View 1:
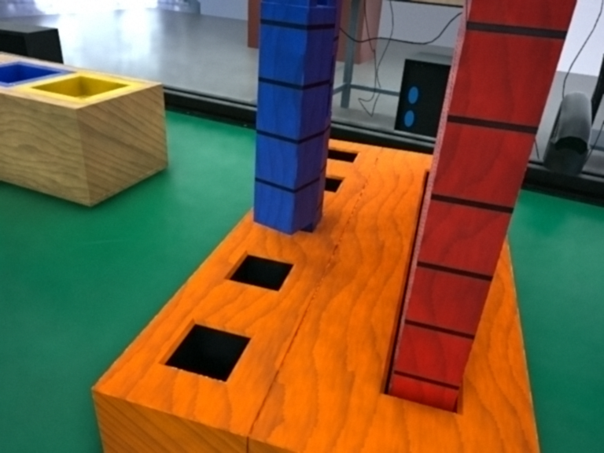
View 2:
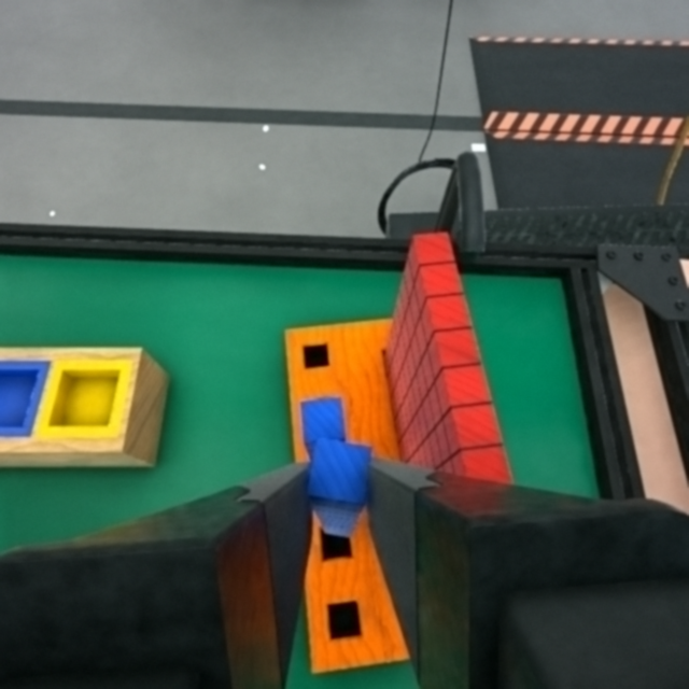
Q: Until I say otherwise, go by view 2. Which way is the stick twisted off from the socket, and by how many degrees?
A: Clockwise, 16°
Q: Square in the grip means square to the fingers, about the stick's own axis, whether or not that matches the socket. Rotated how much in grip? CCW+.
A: -13°
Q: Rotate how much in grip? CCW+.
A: +13°
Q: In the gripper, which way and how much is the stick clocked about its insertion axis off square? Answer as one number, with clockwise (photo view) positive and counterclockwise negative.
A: 13°
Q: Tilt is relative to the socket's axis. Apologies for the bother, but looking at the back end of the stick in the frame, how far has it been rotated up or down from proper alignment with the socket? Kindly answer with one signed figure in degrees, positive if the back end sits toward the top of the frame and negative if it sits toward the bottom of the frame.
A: +2°
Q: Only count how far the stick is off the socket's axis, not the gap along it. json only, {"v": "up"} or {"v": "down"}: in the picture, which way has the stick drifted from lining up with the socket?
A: {"v": "up"}
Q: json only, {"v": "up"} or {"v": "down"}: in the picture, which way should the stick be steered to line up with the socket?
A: {"v": "down"}
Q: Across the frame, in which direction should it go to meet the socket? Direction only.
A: left
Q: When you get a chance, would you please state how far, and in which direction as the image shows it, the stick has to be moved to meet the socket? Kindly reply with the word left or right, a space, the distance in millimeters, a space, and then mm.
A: left 2.1 mm
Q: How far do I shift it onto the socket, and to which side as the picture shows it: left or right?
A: 2.1 mm to the left
